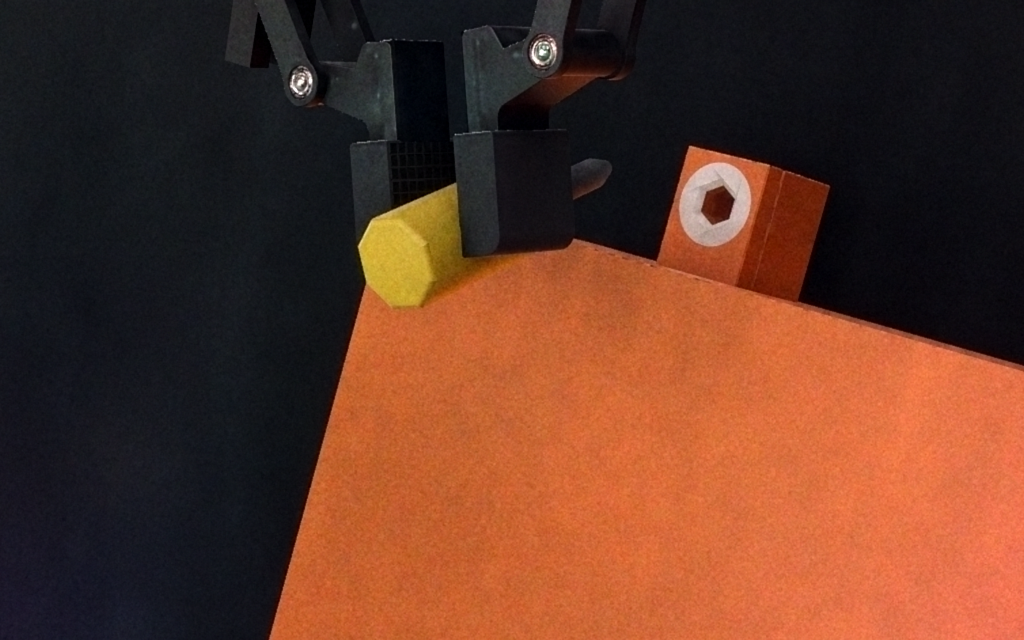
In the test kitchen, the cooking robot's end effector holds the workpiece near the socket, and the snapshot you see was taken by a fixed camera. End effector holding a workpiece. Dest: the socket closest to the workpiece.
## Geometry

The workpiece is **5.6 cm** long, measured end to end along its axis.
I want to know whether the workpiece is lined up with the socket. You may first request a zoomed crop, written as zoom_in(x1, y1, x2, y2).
zoom_in(530, 70, 770, 310)
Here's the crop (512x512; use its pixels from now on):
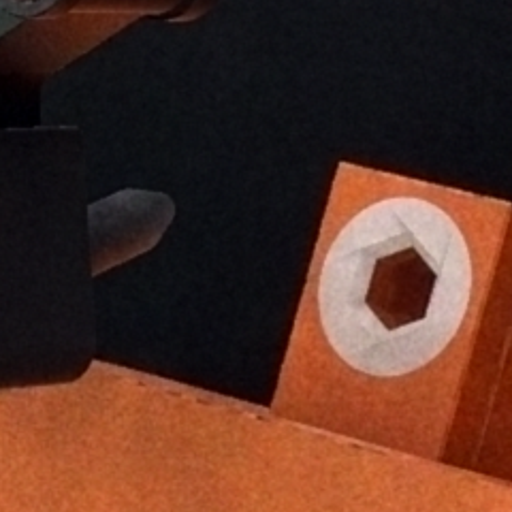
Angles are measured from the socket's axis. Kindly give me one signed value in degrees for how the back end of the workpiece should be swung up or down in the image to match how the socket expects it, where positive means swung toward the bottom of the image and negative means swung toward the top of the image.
-24°
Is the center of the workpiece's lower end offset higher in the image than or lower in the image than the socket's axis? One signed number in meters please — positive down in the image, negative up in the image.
-0.0006
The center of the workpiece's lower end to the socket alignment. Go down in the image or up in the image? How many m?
Down, 0.0006 m
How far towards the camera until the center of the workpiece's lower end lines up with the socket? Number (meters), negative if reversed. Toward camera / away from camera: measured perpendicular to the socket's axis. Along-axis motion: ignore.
0.0018
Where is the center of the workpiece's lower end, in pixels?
[164, 206]
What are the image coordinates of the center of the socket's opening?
[394, 286]
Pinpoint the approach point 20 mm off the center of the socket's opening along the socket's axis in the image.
[256, 243]
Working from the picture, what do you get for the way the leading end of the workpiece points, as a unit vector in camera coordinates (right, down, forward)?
[0.59, -0.31, 0.74]
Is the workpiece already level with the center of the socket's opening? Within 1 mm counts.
No
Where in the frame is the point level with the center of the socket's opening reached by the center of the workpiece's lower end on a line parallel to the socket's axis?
[379, 273]
